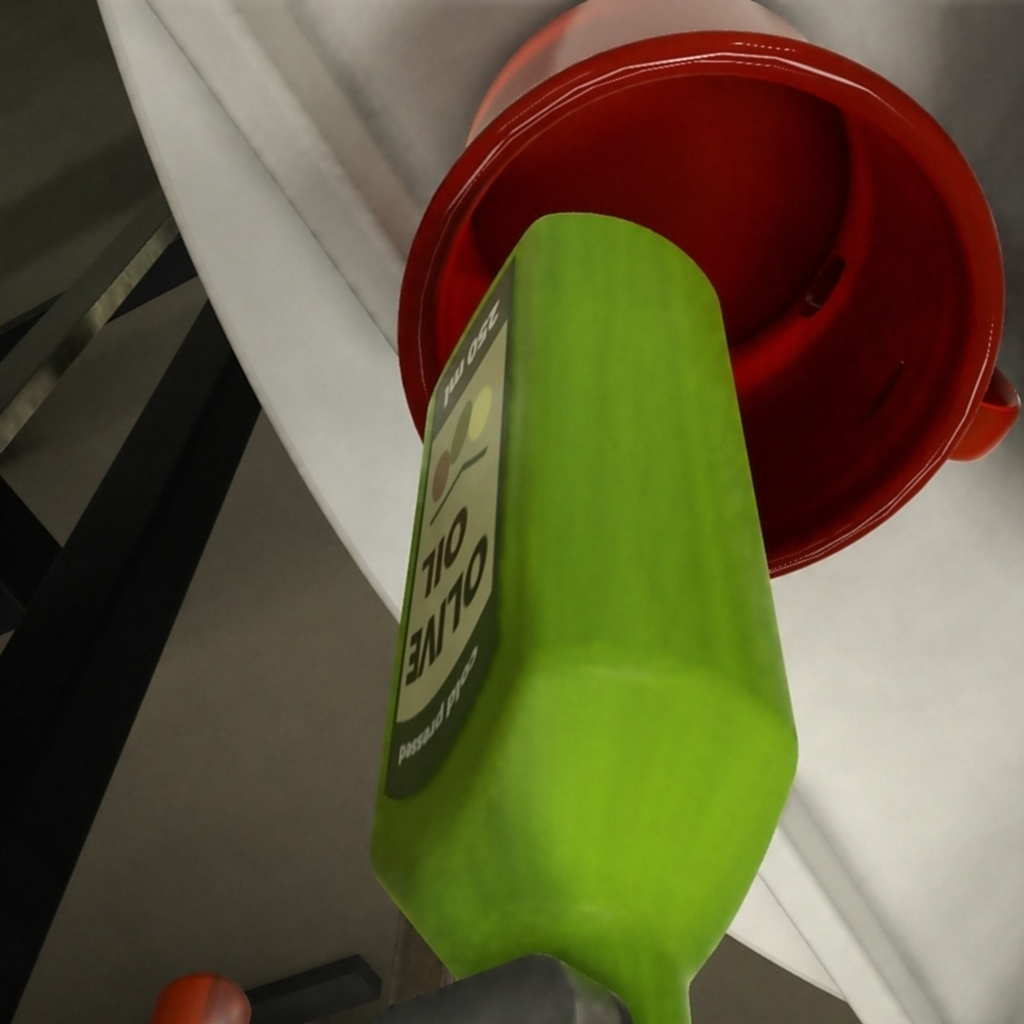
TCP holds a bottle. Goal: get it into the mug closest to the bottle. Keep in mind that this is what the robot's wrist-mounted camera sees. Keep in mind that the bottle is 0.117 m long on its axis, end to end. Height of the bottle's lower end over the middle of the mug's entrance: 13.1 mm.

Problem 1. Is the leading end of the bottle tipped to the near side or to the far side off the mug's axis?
Near side
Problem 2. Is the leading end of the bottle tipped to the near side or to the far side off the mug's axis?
Near side
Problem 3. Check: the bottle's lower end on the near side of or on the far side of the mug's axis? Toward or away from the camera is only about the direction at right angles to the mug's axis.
Near side
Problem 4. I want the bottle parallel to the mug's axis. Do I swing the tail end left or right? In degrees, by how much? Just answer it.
Right, 2°
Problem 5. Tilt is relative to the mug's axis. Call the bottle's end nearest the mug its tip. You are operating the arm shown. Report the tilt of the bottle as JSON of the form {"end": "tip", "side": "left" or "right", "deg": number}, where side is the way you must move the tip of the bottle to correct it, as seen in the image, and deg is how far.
{"end": "tip", "side": "left", "deg": 2}
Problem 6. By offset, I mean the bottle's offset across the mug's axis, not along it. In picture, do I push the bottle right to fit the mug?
Yes
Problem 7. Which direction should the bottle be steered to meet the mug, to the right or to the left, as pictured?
It should be steered to the right.
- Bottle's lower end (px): [567, 351]
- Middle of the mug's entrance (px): [693, 353]
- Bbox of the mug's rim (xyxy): [425, 70, 970, 574]
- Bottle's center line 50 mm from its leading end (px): [570, 606]
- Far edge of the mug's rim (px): [721, 572]
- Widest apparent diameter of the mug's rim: 555 px
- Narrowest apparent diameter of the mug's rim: 493 px
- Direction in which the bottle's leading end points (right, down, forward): [0.03, -0.66, 0.75]
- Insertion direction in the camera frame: [0.02, -0.54, 0.84]
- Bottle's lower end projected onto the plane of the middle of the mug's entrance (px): [565, 313]
